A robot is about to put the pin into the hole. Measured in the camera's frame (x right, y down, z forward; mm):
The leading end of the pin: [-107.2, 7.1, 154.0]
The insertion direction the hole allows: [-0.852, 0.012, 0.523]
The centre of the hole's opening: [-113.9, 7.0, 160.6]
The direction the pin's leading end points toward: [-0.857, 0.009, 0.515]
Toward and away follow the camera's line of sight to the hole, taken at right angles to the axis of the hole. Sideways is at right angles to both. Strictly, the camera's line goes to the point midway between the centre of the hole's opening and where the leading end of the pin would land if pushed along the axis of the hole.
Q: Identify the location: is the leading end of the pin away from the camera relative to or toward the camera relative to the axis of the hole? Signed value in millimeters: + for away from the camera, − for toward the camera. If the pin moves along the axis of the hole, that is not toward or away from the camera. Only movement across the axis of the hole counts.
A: -2.2

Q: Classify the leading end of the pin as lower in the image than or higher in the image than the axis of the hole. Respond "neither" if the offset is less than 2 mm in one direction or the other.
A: neither

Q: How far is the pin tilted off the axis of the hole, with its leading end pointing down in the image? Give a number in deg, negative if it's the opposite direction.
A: 0
